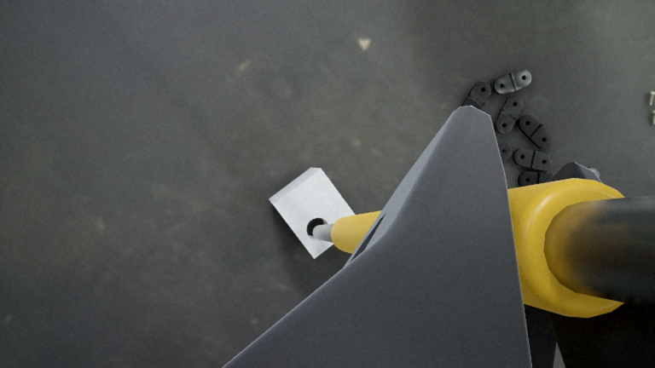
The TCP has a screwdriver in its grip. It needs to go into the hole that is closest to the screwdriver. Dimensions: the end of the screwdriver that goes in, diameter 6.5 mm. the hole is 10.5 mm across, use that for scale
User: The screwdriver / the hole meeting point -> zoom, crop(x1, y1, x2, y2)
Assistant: crop(270, 200, 370, 300)
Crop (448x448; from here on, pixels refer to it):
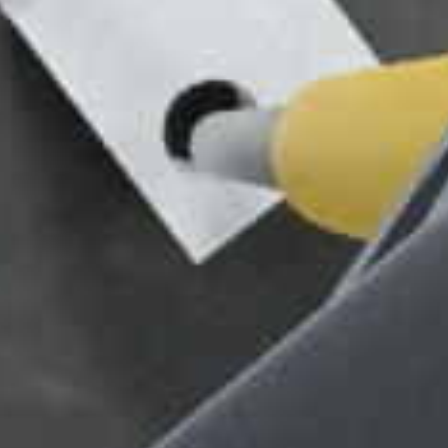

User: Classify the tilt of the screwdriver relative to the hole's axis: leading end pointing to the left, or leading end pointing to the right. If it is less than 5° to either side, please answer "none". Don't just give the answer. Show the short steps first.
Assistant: Leading end at (222,145)
50 mm back along its center line: (275,148)
If it were straight, that would be at (304,220)
The difference has a component of 28.0 px to the left
At about 12.3 px/mm, that's 28.0 / 12.3 = 2.3 mm
Its rear end leans asin(2.3 / 50) = 3° that way, so its leading end points to the right
Answer: none

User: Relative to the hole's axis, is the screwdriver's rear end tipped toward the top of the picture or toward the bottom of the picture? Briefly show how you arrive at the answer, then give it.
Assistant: Leading end at (222,145)
50 mm back along its center line: (275,148)
If it were straight, that would be at (304,220)
The difference has a component of 71.9 px toward the top of the picture
At about 12.39 px/mm, that's 71.9 / 12.39 = 5.8 mm
Its rear end leans asin(5.8 / 50) = 7° that way, so its leading end points toward the bottom of the picture
Answer: Up

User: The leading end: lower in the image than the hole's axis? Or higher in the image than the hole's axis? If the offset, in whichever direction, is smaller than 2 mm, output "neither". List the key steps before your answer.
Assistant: Leading end at (222,145), hole at (214,130)
Gap along the axis ≈ 8.1 mm
Pushed straight in, it lands at (211,135)
Its miss has a component of 4.6 px toward the bottom of the picture
Scale that way ≈ 9.74 px/mm
Offset = 4.6 / 9.74 = 0.5 mm
Answer: neither

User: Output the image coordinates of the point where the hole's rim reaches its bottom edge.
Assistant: (214,183)

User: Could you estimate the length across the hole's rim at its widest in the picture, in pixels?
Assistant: 105 px

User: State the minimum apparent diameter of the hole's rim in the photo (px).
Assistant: 101 px

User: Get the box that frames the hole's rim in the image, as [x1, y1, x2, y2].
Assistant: [162, 79, 264, 182]

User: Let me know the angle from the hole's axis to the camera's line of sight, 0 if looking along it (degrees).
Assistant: 10°

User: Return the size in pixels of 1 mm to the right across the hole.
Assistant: 9.7

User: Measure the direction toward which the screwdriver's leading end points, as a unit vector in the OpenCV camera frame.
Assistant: [-0.10, 0.08, 0.99]

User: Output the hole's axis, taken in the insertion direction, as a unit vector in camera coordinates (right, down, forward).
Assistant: [-0.15, -0.04, 0.99]

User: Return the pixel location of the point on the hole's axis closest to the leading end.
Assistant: (224,140)

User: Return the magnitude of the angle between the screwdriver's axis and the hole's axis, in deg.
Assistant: 7°
